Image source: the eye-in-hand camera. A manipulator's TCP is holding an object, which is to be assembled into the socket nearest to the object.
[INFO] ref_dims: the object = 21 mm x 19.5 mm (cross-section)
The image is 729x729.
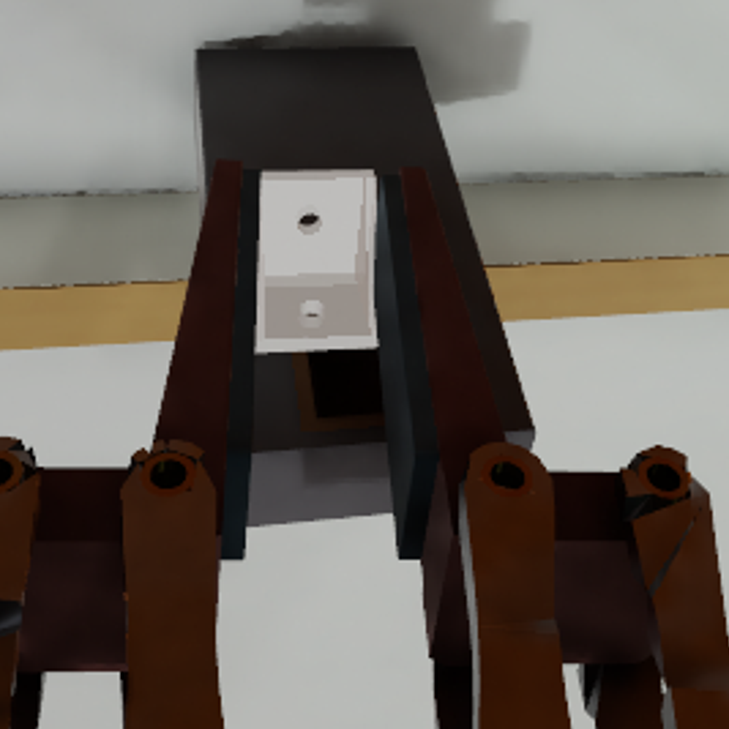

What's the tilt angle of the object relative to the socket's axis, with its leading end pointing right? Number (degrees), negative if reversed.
2
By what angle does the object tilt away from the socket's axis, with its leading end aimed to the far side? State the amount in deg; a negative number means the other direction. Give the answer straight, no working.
-11
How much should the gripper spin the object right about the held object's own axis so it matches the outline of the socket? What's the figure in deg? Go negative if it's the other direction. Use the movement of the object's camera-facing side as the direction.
1
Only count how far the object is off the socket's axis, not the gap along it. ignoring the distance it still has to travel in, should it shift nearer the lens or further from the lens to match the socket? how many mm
nearer the lens, 2.0 mm
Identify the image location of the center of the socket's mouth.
(374, 361)
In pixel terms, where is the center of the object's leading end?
(309, 312)
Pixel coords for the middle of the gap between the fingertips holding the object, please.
(317, 224)
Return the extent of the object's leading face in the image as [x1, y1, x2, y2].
[242, 275, 380, 353]
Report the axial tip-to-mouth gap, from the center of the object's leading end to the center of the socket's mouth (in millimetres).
7.7 mm
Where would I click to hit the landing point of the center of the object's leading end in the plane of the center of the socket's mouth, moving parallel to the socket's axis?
(305, 342)
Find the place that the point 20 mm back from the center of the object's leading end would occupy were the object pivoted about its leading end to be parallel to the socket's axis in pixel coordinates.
(319, 228)
